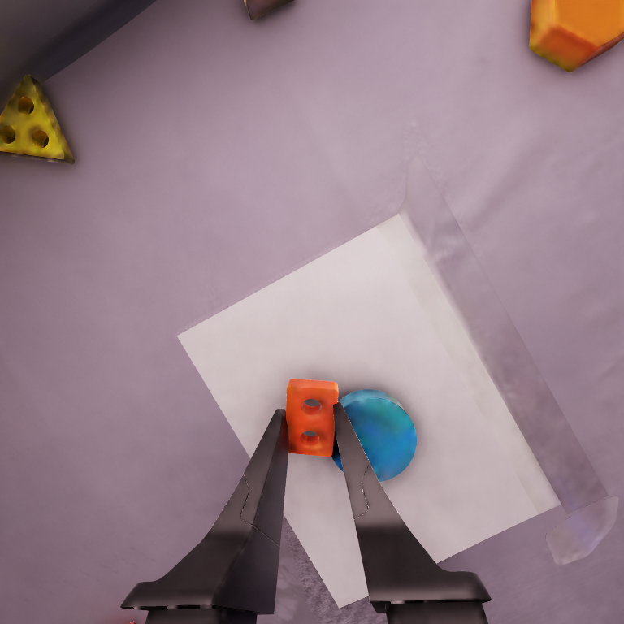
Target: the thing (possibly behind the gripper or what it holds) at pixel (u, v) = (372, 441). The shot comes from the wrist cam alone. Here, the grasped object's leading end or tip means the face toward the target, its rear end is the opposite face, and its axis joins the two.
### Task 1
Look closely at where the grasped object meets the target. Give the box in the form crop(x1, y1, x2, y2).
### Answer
crop(180, 250, 500, 570)
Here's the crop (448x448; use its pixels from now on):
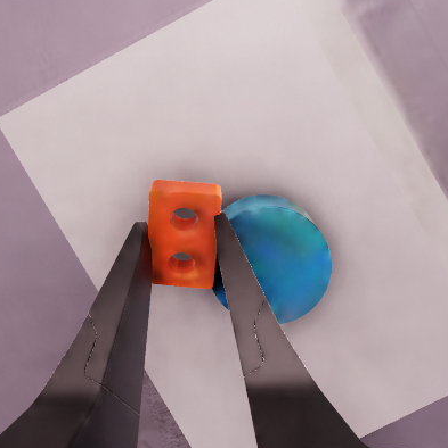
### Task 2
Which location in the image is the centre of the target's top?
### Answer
[269, 267]
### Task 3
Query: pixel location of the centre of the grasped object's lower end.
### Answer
[183, 229]
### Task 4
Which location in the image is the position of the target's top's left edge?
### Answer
[207, 274]
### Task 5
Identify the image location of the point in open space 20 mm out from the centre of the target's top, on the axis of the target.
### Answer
[279, 298]
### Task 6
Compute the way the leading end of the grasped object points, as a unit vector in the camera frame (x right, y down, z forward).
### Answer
[0.06, -0.32, 0.94]
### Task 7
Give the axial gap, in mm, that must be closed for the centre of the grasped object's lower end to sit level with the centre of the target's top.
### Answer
9.7 mm
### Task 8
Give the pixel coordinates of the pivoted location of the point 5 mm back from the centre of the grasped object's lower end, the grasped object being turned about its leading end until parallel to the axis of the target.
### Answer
[183, 235]
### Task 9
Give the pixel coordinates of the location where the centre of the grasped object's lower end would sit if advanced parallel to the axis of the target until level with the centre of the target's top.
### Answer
[184, 218]
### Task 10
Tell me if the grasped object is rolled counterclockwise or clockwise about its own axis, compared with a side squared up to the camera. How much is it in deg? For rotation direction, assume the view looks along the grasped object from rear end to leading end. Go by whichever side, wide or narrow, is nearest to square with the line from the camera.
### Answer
counterclockwise, 2 deg
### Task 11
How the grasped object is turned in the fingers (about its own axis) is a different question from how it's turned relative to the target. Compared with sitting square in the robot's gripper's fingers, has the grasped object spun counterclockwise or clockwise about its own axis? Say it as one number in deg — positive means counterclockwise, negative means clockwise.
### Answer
-13
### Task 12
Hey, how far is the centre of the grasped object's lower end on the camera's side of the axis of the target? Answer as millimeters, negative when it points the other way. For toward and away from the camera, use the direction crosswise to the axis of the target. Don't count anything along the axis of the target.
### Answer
25.4
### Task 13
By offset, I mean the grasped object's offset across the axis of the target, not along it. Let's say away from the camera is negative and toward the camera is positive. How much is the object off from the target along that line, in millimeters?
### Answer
+25.4 mm
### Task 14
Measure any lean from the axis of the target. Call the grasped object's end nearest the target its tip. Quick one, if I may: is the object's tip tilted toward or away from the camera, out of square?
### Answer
Toward
